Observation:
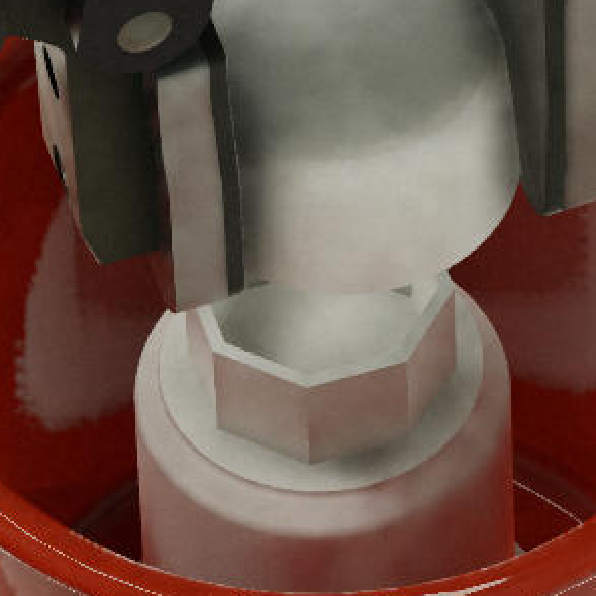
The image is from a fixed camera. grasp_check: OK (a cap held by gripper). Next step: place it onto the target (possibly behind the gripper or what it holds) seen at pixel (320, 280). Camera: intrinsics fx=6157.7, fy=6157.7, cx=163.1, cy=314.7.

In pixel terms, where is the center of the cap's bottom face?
(347, 158)

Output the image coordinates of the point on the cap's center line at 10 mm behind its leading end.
(343, 88)

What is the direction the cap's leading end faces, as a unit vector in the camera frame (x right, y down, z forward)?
[0.06, 0.62, 0.79]

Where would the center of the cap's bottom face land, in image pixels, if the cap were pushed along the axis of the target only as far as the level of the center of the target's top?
(354, 360)

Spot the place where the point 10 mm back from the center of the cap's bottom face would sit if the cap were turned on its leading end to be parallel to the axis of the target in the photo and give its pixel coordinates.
(345, 87)

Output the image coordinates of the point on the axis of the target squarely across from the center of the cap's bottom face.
(312, 77)

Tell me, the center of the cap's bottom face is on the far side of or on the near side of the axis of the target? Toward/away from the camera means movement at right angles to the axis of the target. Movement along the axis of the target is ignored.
near side

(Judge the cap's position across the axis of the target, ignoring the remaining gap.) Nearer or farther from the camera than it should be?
nearer

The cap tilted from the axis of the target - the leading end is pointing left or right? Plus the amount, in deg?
1° right

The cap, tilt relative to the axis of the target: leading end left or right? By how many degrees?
1° right
